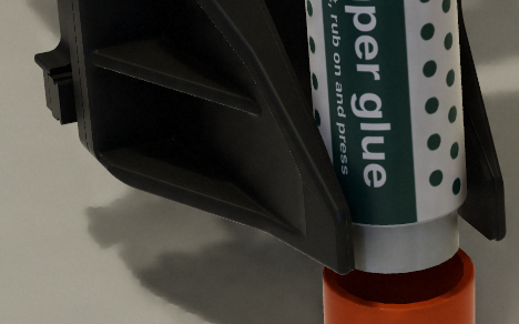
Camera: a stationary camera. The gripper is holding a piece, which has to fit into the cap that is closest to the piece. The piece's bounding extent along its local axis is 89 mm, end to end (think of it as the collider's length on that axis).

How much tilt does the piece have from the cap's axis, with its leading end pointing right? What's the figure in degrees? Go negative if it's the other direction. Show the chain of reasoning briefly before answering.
Leading end at (396, 247)
30 mm back along its center line: (387, 98)
If it were straight, that would be at (394, 106)
The difference has a component of 6.9 px left
At about 5.45 px/mm, that's 6.9 / 5.45 = 1.3 mm
Its tail end leans asin(1.3 / 30) = 2° that way, so its leading end points right
=> 2
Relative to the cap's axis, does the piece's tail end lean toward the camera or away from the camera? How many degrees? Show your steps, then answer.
Leading end at (396, 247)
30 mm back along its center line: (387, 98)
If it were straight, that would be at (394, 106)
The difference has a component of 9.7 px away from the camera
At about 2.59 px/mm, that's 9.7 / 2.59 = 3.7 mm
Its tail end leans asin(3.7 / 30) = 7° that way, so its leading end points toward the camera
=> Away, 7°
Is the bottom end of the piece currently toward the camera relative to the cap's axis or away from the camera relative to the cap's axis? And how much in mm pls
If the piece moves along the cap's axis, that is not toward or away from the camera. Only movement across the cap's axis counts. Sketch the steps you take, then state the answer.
Leading end at (396, 247), cap at (398, 269)
Gap along the axis ≈ 4.6 mm
Pushed straight in, it lands at (397, 269)
Its miss has a component of 0.5 px away from the camera
Scale that way ≈ 2.75 px/mm
Offset = 0.5 / 2.75 = 0.2 mm
=> Away, 0.2 mm
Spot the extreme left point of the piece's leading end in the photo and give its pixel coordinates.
(334, 251)
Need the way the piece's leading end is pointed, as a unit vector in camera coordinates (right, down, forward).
[0.06, 0.91, 0.40]
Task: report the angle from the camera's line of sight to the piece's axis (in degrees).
66°
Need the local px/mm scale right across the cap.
5.3
